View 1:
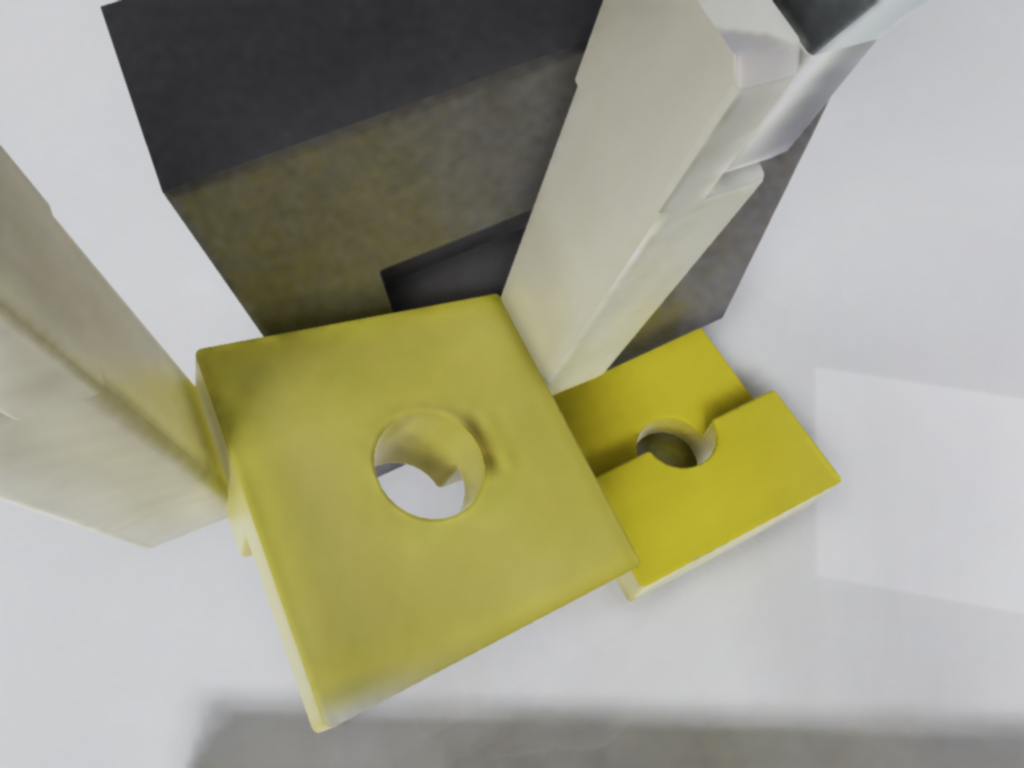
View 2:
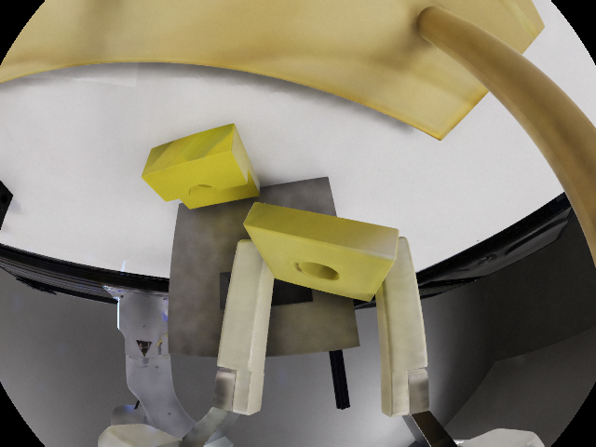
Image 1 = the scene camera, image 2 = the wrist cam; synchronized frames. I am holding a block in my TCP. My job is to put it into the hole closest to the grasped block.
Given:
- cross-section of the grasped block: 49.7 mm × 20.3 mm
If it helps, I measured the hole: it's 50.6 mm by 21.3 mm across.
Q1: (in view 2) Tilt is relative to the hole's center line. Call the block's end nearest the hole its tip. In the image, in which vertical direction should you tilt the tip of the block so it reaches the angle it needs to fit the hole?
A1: Up

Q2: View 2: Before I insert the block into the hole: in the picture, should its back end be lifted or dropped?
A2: Dropped

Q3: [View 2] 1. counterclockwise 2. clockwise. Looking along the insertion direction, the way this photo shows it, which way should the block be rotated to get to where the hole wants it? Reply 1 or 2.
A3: 1

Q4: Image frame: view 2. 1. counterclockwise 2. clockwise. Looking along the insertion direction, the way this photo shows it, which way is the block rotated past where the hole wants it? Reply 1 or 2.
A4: 2

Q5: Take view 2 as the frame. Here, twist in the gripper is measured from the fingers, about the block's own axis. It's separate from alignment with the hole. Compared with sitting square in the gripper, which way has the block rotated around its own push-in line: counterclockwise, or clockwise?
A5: It has rotated clockwise, by 16 degrees.

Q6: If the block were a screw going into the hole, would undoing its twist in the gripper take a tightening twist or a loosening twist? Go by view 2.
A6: It would take a loosening twist of 16 degrees.

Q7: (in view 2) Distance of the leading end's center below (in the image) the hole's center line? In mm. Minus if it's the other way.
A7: -6.3
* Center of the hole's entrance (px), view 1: (527, 253)
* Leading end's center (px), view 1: (353, 350)
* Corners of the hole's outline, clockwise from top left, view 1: (379, 270), (662, 156), (643, 239), (402, 341)
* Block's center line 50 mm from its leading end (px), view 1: (479, 640)
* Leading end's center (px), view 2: (326, 272)
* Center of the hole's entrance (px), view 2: (263, 287)
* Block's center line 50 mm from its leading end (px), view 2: (323, 215)
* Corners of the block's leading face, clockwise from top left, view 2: (287, 245), (377, 264), (370, 302), (274, 278)
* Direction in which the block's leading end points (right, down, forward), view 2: [0.12, 0.55, 0.82]
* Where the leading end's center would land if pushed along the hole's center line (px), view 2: (326, 273)
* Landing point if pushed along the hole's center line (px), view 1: (347, 337)

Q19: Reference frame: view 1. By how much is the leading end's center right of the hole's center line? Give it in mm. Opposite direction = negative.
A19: -33.9
